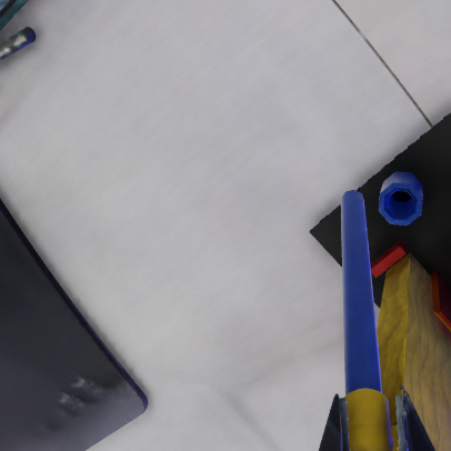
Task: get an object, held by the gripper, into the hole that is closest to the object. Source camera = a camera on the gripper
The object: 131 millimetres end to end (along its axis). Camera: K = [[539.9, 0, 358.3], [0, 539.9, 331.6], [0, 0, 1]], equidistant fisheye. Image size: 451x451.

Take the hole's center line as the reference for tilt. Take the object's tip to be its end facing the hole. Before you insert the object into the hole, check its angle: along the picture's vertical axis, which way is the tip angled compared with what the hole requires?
Up
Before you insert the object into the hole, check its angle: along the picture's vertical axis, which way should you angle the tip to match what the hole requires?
Down
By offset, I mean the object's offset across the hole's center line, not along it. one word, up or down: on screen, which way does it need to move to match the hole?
down
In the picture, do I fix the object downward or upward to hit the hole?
Fix it downward in the picture.
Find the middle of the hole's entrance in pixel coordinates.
[400, 204]
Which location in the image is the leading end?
[352, 196]
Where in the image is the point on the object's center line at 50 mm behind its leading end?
[356, 264]
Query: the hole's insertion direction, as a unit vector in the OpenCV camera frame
[0.10, -0.44, 0.89]
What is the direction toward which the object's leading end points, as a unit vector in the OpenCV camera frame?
[-0.04, -0.66, 0.75]
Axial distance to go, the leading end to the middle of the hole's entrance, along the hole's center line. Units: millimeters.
Can't tell exactly from nearly end-on: roughly 0 to 15 mm. A look from the side would settle it.
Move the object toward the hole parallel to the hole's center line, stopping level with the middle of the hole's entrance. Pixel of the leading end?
[352, 196]
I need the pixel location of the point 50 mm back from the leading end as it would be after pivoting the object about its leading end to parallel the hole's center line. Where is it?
[334, 227]
